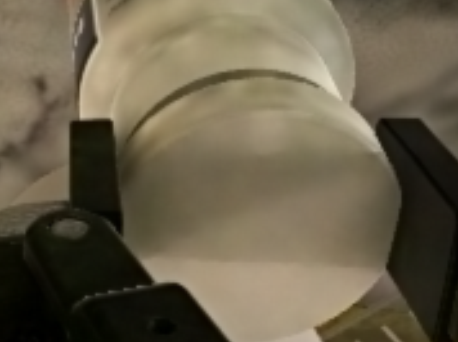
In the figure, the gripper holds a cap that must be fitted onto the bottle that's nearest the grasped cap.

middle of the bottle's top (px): [237, 175]
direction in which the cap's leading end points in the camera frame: [-0.01, -0.58, 0.82]

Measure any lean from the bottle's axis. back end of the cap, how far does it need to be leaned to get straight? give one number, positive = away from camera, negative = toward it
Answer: +1.6°
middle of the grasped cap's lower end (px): [243, 201]
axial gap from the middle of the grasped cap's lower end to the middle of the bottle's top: 3 mm
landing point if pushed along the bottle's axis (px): [240, 189]
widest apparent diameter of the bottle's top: 248 px
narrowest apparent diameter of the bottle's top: 192 px
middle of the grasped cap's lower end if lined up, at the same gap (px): [241, 187]
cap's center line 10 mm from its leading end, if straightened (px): [254, 238]

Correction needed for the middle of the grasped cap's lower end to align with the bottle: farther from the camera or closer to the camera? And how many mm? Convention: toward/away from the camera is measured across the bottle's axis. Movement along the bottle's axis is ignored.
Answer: closer, 3 mm

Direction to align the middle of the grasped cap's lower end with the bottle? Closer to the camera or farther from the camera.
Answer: closer
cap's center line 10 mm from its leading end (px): [254, 236]
